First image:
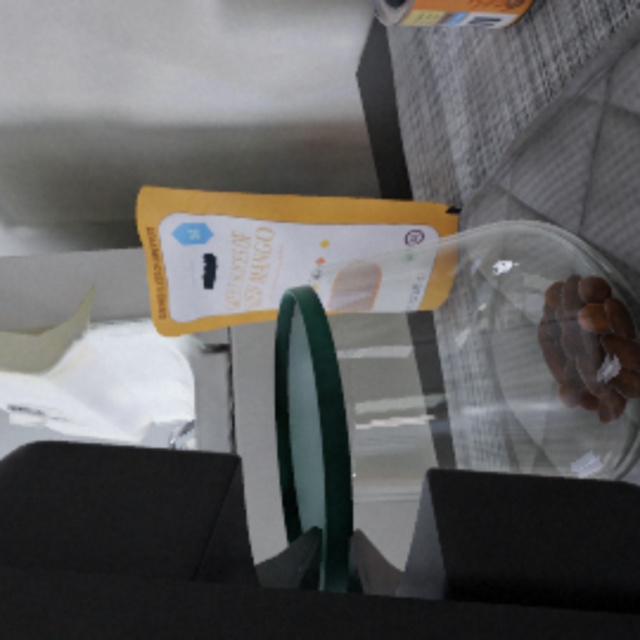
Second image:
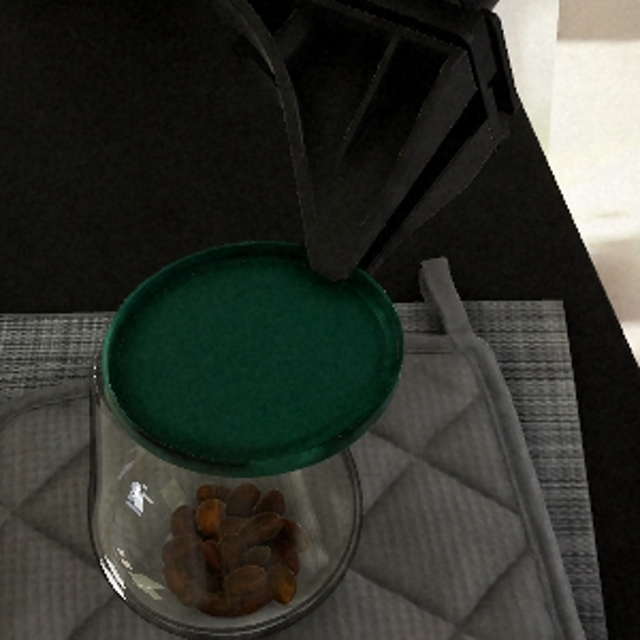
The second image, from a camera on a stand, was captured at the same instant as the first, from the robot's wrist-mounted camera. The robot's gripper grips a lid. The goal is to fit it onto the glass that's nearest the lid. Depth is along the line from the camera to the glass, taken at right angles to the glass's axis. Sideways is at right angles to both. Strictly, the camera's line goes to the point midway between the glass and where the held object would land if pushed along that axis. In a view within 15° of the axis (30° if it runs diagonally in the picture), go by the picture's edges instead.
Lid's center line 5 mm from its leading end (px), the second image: (249, 346)
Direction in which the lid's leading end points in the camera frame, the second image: [0.11, 0.73, 0.67]
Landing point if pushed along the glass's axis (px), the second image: (252, 367)

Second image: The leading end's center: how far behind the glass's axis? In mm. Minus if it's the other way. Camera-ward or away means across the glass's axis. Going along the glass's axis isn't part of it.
-6
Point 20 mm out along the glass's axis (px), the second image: (195, 312)

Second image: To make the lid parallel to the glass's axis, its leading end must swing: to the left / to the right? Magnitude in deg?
Left, 1°
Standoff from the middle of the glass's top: 4 mm

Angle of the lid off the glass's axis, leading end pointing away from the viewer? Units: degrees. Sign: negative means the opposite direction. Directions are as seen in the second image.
-1

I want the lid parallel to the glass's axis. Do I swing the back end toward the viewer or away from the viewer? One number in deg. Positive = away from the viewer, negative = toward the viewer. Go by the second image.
-1
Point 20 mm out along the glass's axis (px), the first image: (260, 386)
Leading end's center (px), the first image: (314, 431)
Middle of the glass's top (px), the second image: (202, 358)
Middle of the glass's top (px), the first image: (324, 377)
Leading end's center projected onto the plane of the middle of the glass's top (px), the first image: (326, 429)
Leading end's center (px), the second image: (251, 358)
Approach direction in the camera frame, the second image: [0.09, 0.72, 0.69]

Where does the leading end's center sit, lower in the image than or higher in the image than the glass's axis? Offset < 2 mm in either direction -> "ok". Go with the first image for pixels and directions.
Lower

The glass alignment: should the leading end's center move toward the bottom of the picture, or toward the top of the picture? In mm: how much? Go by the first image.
Up, 15 mm
